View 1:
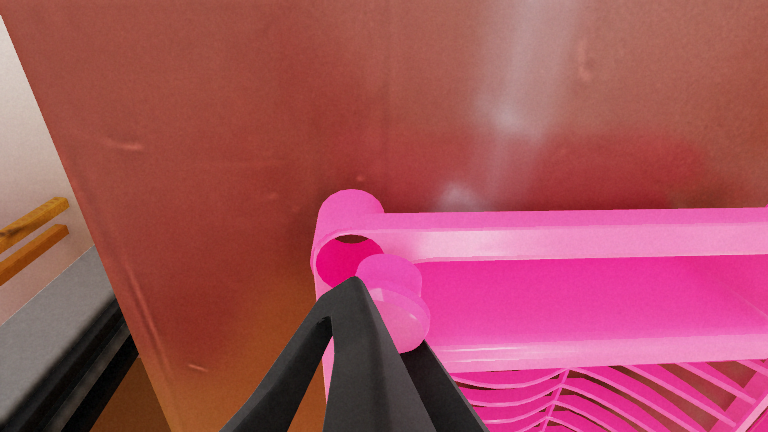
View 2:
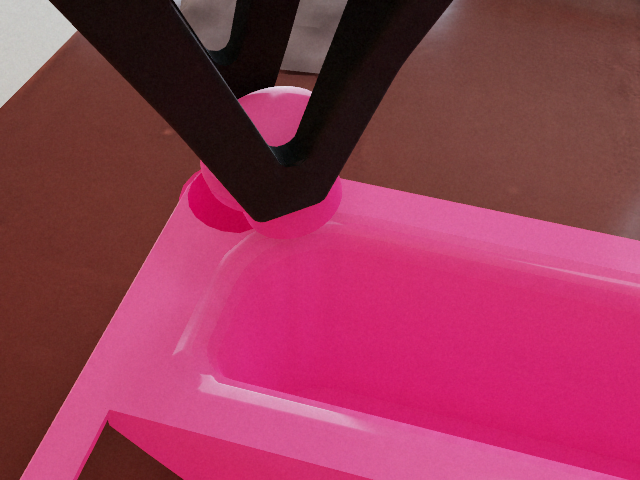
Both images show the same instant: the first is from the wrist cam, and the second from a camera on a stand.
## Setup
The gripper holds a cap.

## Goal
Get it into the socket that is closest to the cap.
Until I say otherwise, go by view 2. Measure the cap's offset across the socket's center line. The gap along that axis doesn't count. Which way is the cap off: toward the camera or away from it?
Toward the camera, 5.9 mm.
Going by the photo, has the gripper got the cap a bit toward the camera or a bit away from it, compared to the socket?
A bit toward the camera, 5.9 mm.
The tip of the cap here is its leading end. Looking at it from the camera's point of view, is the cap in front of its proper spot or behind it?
front
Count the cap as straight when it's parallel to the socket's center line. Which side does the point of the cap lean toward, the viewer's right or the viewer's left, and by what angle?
The viewer's right, 17°
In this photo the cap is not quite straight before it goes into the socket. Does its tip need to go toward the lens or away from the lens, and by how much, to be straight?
Toward the lens, 7°
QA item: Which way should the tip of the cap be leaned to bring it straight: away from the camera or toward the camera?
The tip should be leaned 7° toward the camera.
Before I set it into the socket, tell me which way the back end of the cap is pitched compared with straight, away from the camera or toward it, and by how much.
Toward the camera by 7°
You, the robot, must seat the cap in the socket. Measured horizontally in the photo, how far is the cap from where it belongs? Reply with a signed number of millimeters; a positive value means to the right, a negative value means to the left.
+11.5 mm
